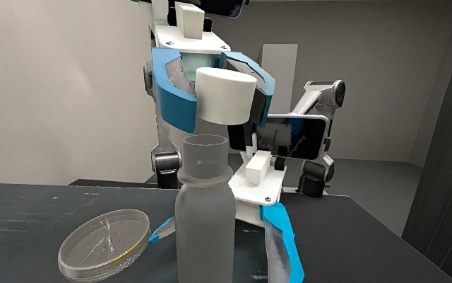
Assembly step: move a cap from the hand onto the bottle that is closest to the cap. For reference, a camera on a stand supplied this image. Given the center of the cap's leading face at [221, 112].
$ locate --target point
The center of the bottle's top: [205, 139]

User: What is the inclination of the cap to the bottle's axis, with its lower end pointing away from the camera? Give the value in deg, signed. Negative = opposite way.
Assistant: 16
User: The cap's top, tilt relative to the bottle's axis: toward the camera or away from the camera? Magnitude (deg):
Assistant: 16° toward
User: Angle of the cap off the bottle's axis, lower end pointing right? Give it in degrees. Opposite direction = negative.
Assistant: -6
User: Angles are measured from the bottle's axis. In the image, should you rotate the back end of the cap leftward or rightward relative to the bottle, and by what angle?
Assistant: Leftward, 6°
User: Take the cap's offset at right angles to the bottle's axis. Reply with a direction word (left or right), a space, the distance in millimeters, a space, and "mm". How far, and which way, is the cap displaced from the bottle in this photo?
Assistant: right 11.6 mm
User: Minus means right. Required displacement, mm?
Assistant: 11.6 mm
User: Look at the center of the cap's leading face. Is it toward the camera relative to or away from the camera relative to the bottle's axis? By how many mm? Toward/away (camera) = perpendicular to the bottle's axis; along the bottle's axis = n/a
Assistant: Can't tell exactly from this view: probably between 7.0 mm toward and 7.0 mm away. I'd look again from closer, or from another side.
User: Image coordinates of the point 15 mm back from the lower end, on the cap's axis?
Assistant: [224, 91]
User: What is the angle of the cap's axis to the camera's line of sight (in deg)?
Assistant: 70
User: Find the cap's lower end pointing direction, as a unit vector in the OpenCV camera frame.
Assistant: [-0.16, 0.85, 0.50]
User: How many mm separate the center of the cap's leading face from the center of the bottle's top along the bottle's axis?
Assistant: 20.9 mm
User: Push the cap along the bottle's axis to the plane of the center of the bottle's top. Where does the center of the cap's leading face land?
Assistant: [220, 140]
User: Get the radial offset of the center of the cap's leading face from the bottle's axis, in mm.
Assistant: 11.8
